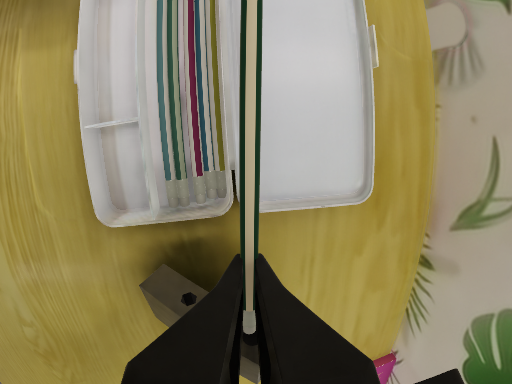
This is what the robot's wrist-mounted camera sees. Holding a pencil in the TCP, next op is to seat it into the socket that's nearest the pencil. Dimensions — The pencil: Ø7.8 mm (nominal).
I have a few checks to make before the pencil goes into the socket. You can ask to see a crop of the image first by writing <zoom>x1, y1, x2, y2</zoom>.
<zoom>200, 260, 300, 360</zoom>
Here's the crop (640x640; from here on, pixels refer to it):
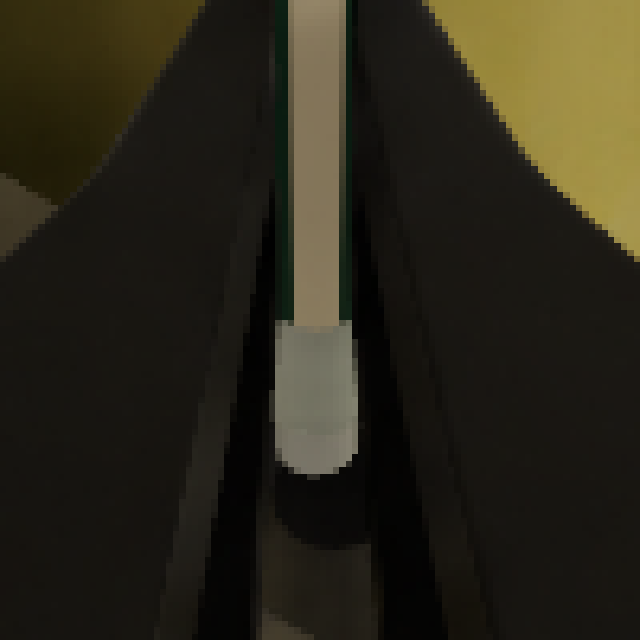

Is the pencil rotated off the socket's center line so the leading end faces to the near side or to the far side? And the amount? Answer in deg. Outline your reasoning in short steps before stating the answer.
If it were straight, the pencil would be seen about 26° from end-on
It's seen about 40° from end-on
Its rear end leans 40 - 26 = 14° to the far side, so its leading end points to the near side
Answer: 14° to the near side

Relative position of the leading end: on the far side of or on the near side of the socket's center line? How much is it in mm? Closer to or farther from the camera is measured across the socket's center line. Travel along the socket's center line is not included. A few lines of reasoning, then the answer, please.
Leading end at (316, 449), socket at (334, 494)
Gap along the axis ≈ 3.2 mm
Pushed straight in, it lands at (316, 465)
Its miss has a component of 28.2 px to the far side
Scale that way ≈ 10.56 px/mm
Offset = 28.2 / 10.56 = 2.7 mm
Answer: 2.7 mm to the far side
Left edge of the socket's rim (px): (270, 493)
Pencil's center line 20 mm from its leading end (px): (315, 280)
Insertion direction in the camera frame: [-0.02, 0.83, 0.56]
